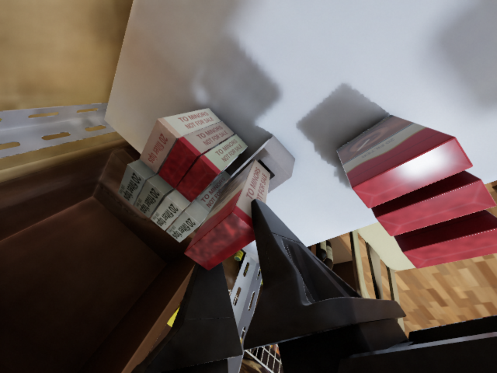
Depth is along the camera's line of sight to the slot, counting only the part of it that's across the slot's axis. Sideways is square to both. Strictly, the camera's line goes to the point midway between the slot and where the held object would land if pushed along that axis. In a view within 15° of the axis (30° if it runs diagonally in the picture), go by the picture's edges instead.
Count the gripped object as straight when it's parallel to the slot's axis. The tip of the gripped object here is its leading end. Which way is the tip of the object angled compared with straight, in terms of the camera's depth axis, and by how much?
Away from the camera, 6°
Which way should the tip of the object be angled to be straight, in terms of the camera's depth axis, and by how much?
Toward the camera, 6°
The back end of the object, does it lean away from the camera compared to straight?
No
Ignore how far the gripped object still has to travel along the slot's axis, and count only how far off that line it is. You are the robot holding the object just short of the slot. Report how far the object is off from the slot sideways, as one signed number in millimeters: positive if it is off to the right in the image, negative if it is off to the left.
-4.0 mm
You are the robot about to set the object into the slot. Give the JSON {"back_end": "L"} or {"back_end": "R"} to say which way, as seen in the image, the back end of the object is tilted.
{"back_end": "R"}
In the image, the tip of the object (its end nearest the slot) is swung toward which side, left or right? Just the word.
left
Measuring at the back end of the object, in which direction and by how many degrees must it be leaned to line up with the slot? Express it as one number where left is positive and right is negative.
+6°
